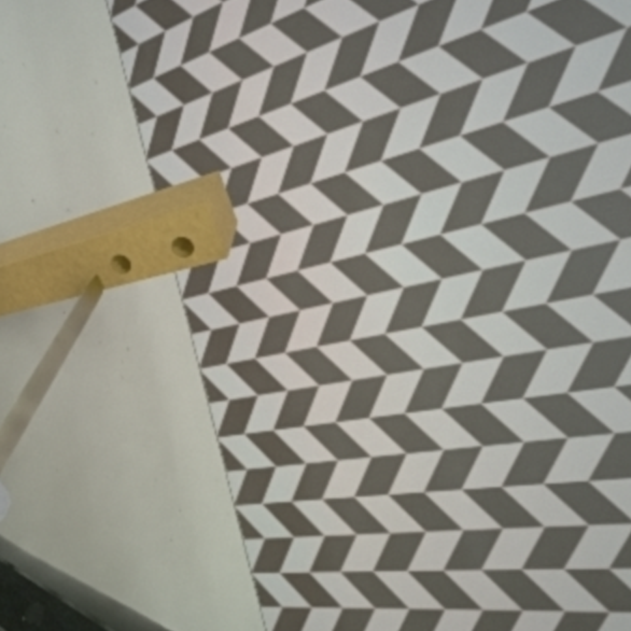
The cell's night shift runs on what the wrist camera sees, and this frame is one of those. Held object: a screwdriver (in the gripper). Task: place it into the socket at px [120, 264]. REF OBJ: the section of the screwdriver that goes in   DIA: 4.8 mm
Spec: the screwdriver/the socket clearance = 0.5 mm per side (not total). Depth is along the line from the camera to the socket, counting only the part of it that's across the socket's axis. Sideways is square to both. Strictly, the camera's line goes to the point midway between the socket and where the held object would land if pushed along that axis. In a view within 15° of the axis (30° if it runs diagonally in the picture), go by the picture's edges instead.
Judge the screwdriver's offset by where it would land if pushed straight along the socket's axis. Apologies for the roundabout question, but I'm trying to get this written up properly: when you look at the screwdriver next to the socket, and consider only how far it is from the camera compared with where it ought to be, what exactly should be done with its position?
Move it closer to the camera

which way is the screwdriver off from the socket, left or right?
left

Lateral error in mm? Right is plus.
-2.6 mm
